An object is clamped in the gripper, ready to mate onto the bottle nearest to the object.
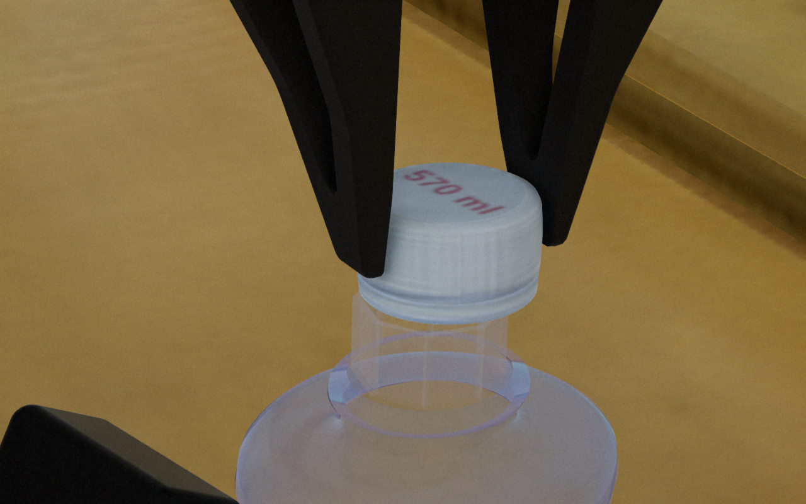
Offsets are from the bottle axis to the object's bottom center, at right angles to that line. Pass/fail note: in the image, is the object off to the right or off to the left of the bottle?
Off to the right

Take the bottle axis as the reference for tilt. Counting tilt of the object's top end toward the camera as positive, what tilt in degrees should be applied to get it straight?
4°
